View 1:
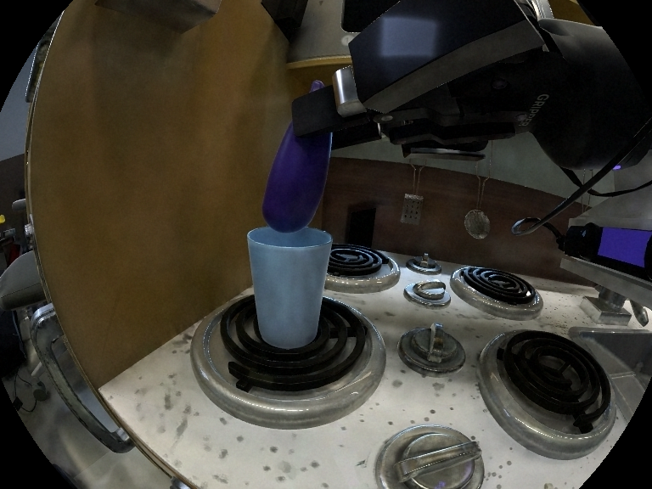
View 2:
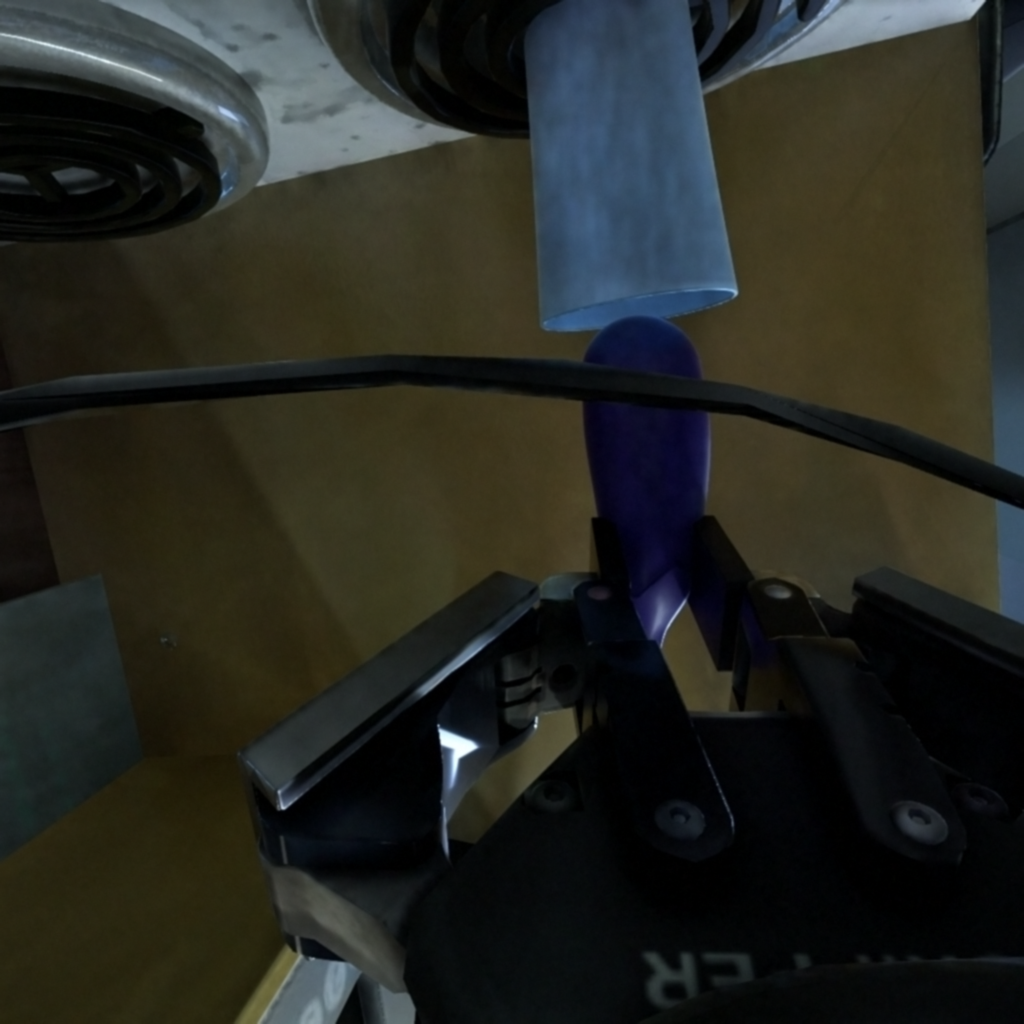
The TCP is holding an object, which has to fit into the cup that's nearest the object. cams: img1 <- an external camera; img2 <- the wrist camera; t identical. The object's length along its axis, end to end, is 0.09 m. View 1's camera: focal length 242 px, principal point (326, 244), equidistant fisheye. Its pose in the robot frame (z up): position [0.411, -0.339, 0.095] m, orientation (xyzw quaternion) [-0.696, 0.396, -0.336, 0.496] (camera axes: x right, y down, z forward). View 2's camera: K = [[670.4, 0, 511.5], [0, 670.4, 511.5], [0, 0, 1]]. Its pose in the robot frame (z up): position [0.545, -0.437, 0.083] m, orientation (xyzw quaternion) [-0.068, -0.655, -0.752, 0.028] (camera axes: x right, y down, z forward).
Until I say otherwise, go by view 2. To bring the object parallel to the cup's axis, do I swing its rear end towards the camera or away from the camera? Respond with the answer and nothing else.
away
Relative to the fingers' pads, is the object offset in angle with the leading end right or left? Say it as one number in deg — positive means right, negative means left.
-4
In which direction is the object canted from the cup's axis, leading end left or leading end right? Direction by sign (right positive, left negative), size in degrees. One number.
2
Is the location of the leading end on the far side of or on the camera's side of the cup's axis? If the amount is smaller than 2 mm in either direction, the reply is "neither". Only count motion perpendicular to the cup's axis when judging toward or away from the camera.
far side
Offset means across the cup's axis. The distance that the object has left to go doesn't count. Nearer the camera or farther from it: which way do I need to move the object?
Nearer the camera.
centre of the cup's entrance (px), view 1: (290, 234)
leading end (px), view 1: (281, 231)
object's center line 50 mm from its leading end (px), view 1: (304, 145)
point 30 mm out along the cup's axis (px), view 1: (292, 180)
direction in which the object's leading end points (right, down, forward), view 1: [-0.28, 0.91, 0.31]
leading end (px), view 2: (634, 317)
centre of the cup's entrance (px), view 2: (636, 312)
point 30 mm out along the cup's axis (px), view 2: (649, 431)
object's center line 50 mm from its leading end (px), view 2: (650, 510)
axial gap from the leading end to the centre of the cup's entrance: 0.6 mm
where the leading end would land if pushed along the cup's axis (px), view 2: (634, 315)
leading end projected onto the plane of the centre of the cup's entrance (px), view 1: (281, 232)
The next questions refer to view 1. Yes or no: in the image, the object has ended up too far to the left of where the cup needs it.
Yes
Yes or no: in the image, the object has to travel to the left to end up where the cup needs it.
No
